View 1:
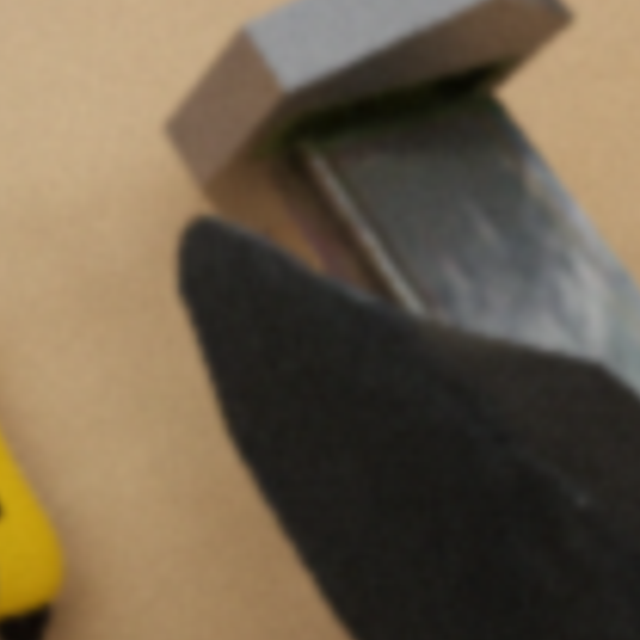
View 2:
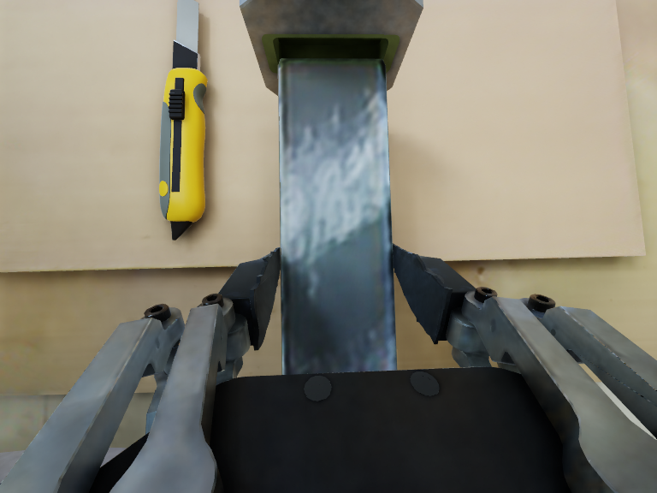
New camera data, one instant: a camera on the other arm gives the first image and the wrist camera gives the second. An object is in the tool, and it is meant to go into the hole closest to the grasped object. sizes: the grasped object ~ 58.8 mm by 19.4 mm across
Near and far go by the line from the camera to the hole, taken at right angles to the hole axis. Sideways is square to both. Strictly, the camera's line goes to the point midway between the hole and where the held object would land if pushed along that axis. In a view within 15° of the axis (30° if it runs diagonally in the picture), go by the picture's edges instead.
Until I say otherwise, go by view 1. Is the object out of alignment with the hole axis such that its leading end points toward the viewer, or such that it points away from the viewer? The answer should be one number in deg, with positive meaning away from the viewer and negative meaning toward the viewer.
-1
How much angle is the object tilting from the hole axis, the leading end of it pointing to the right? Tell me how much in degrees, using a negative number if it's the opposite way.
0
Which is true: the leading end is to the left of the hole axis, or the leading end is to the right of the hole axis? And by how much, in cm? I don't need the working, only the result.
left, 0.4 cm
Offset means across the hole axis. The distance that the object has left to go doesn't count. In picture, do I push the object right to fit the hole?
Yes
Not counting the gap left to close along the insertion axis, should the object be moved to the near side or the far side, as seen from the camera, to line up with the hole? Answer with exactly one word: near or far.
near
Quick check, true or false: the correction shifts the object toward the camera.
True
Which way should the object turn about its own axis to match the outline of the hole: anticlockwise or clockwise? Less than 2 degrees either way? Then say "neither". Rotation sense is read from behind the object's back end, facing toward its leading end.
neither
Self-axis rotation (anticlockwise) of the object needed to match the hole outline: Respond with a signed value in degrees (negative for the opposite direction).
+1
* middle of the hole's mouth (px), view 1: [383, 109]
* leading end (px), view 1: [375, 128]
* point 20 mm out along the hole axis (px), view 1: [430, 175]
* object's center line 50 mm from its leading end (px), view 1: [494, 301]
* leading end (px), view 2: [331, 69]
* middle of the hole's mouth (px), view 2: [330, 55]
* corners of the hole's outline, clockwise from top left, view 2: [271, 37], [389, 38], [380, 70], [279, 70]
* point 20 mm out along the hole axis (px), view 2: [331, 90]
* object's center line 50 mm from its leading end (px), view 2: [333, 154]
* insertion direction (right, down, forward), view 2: [-0.02, -1.00, 0.07]
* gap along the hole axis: 0.2 cm
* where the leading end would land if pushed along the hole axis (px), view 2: [331, 65]
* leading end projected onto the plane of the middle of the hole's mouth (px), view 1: [371, 122]
